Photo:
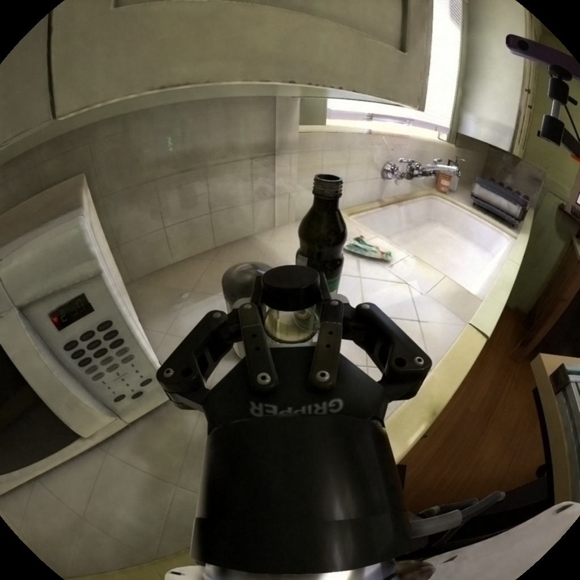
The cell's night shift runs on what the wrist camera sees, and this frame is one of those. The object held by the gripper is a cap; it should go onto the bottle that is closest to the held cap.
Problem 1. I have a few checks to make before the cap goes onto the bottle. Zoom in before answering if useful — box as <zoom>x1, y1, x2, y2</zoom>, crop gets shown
<zoom>230, 240, 330, 340</zoom>
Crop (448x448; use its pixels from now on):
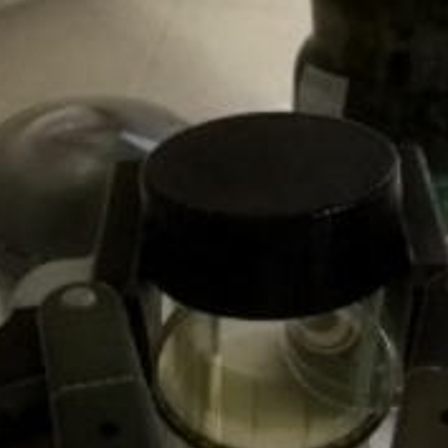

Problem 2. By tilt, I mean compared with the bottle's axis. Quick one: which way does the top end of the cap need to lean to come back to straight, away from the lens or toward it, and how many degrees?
Toward the lens, 13°

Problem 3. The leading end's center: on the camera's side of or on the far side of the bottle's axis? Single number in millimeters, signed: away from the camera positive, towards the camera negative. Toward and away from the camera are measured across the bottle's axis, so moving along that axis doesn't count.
0
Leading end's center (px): (273, 251)
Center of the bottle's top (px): (275, 306)
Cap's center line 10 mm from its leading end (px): (271, 194)
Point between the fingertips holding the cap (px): (271, 198)
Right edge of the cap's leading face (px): (403, 248)
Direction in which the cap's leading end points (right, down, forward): [0.04, 0.88, 0.47]
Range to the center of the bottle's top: 18.6 cm
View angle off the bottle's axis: 45°
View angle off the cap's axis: 61°
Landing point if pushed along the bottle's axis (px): (271, 305)
